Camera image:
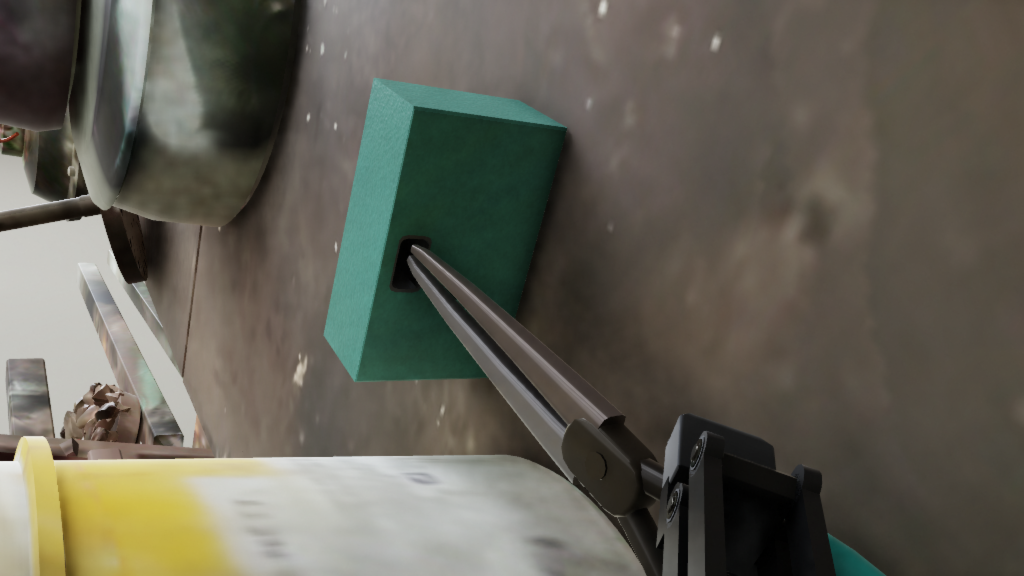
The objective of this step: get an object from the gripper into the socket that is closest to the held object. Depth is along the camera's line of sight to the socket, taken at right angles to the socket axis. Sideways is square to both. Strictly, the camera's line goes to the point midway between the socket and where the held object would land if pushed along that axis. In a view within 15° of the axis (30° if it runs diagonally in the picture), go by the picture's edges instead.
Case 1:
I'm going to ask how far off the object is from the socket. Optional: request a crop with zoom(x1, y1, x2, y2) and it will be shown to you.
zoom(350, 180, 520, 350)
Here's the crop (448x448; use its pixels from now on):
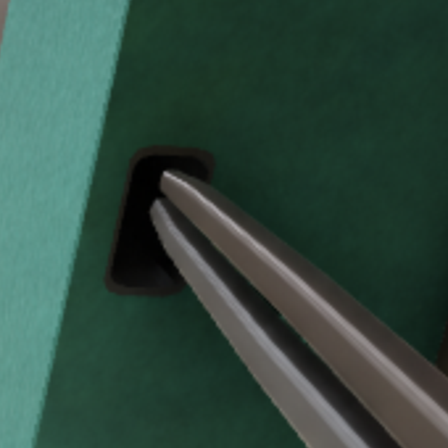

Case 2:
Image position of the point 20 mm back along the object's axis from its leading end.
[265, 298]

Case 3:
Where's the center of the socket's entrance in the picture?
[159, 222]

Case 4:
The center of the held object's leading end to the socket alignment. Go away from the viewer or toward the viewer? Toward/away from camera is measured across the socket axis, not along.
away

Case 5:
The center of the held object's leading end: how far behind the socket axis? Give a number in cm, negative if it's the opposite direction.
-0.54

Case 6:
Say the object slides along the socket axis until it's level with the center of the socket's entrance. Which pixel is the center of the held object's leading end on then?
[147, 175]

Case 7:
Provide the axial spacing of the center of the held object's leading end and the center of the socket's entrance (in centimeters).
0.47

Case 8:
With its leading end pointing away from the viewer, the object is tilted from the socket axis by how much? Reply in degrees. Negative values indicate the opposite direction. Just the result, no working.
-12

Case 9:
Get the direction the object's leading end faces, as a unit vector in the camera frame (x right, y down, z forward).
[-0.56, -0.54, 0.62]

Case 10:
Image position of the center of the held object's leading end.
[164, 192]

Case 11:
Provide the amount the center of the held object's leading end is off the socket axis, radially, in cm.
0.59
